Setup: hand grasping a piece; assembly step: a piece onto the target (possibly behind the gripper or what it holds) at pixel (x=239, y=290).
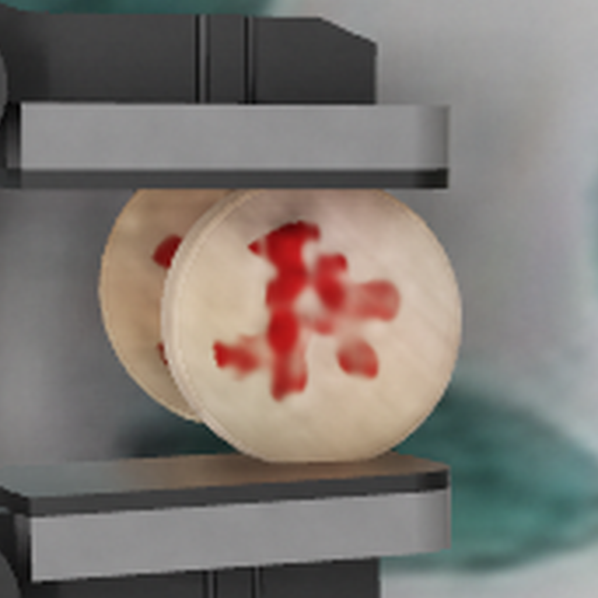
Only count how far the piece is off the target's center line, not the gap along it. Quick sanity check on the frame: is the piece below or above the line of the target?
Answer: Below

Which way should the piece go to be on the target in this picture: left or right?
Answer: left

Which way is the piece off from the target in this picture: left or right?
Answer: right

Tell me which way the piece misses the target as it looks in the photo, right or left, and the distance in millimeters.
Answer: Right, 5.6 millimeters

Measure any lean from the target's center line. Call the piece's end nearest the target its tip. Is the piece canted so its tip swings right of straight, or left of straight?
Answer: Left

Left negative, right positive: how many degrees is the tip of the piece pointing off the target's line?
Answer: -9°

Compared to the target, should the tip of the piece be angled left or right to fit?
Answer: Right.
